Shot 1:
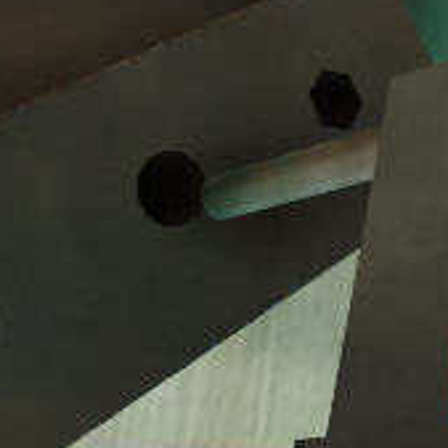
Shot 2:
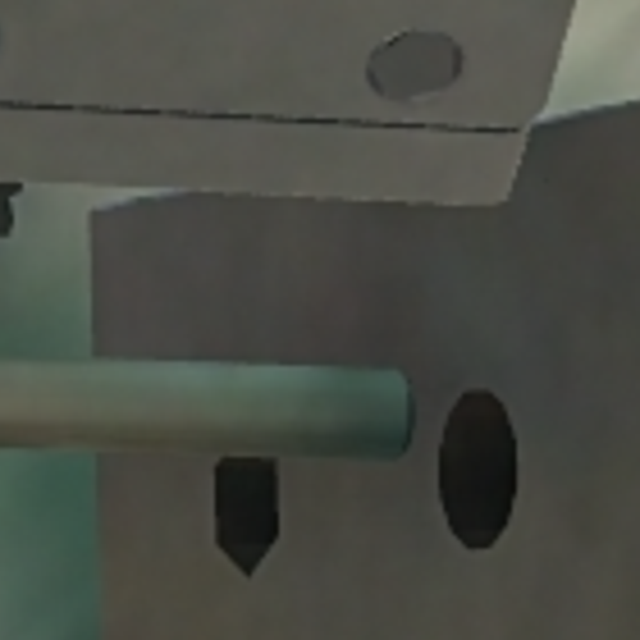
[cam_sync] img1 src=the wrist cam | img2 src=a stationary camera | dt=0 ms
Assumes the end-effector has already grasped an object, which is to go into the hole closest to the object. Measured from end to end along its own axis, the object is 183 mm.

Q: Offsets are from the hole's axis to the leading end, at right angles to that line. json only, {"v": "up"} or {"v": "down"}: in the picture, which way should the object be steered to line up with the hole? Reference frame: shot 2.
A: {"v": "down"}

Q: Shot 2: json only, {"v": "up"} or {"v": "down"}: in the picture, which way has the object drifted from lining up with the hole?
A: {"v": "up"}

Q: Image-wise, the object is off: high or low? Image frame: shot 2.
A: High

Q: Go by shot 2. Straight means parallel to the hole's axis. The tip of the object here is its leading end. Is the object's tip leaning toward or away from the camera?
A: It's leaning toward the camera.

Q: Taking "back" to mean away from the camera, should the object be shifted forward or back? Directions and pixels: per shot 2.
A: forward

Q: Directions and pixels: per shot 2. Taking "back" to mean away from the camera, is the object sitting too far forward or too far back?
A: too far back

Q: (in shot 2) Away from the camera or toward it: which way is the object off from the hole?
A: away
